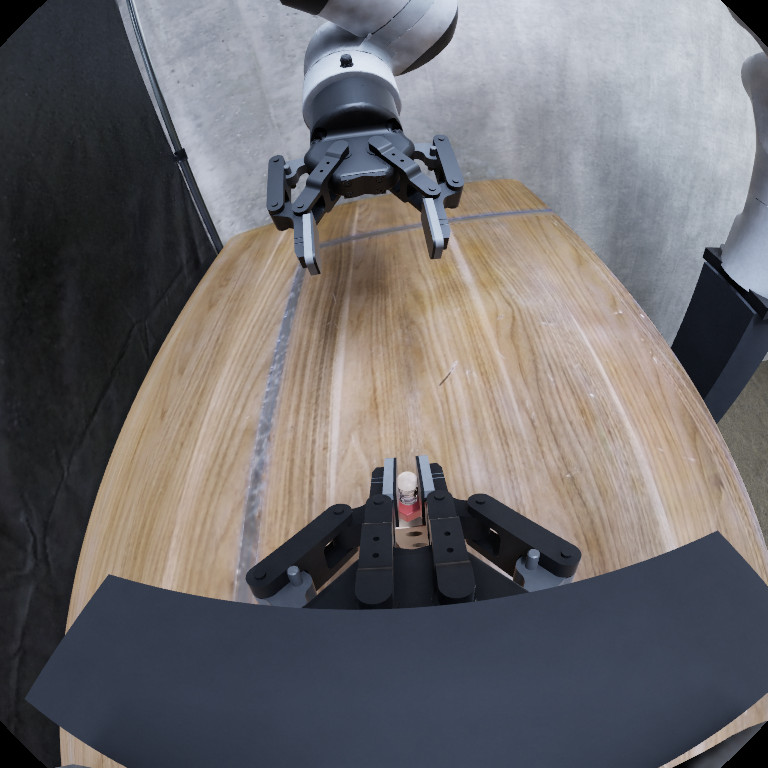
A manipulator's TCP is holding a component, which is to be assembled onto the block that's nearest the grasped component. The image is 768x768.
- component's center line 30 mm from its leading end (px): [407, 483]
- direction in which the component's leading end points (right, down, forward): [0.08, 0.67, 0.74]
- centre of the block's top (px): [409, 505]
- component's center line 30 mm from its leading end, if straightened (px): [401, 484]
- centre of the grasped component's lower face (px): [408, 503]
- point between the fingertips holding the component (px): [407, 477]
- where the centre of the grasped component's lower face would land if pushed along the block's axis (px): [409, 506]

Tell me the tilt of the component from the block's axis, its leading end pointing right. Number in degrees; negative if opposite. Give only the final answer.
-7

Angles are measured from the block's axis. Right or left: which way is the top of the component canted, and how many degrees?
Right, 7 degrees
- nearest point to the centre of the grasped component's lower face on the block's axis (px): [408, 503]
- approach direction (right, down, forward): [0.20, 0.64, 0.74]
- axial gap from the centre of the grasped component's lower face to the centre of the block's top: 4.0 mm
